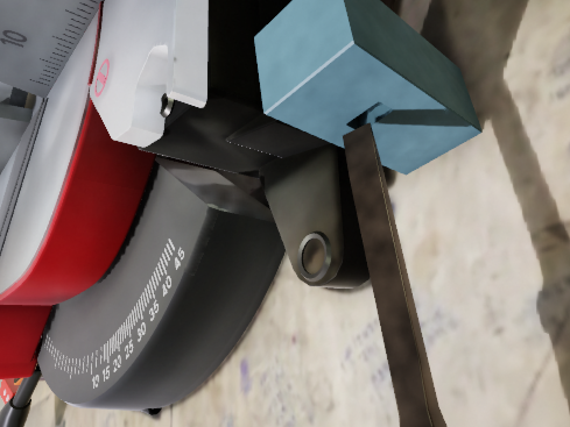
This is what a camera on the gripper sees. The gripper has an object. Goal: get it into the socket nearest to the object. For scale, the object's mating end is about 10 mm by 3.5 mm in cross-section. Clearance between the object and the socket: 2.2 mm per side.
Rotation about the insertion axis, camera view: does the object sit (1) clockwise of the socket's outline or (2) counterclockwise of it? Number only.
1
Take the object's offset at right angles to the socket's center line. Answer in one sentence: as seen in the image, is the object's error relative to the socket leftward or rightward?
Its error is leftward.
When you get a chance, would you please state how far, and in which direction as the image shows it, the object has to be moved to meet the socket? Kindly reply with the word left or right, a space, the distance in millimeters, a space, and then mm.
right 5.0 mm
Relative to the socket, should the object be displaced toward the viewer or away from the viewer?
Away from the viewer
